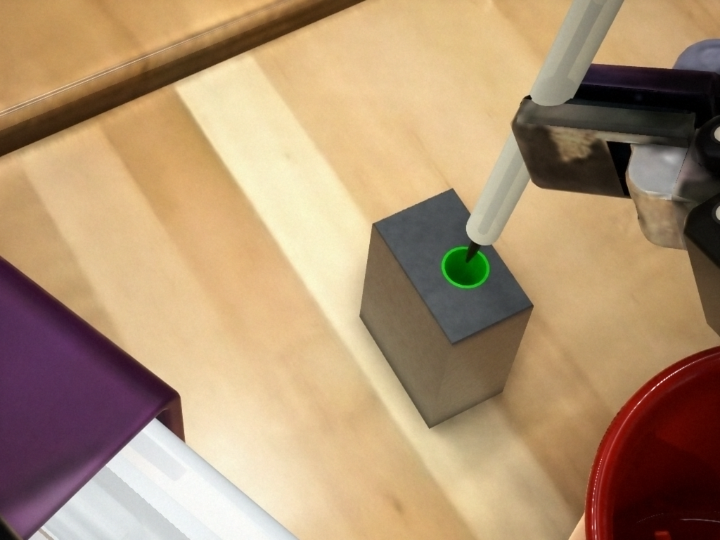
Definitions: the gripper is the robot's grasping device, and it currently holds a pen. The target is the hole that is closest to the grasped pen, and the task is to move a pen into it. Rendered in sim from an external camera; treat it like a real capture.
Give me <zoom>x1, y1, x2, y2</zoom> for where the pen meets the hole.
<zoom>410, 190, 530, 310</zoom>
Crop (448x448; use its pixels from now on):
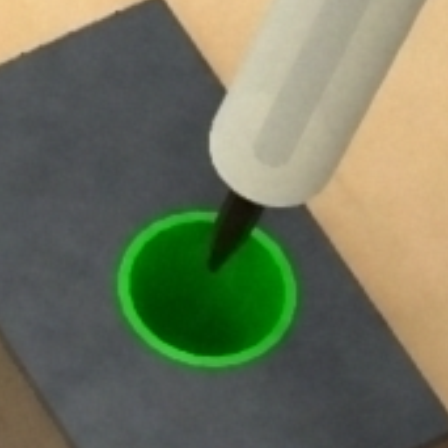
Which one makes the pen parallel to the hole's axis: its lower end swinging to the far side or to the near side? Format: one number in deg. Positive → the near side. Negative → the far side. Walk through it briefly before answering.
If it were straight, the pen would be seen about 31° from end-on
It's seen about 31° from end-on
Its upper end leans 31 - 31 = 0°
So: 0
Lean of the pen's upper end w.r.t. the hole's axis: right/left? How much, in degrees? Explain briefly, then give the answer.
Lower end at (213, 267)
30 mm back along its center line: (327, 38)
If it were straight, that would be at (278, 18)
The difference has a component of 52.8 px right
At about 16.6 px/mm, that's 52.8 / 16.6 = 3.2 mm
Its upper end leans asin(3.2 / 30) = 6° that way, so its lower end points left
So: right, 6 degrees
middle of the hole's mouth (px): (207, 288)
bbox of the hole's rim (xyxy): [129, 220, 285, 357]
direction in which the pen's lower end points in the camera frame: [-0.16, 0.45, 0.88]
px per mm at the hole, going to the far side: 13.0
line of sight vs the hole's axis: 31 degrees
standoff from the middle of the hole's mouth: 2.3 mm
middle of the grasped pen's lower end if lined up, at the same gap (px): (211, 271)
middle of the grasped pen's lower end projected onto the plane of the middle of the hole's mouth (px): (208, 284)
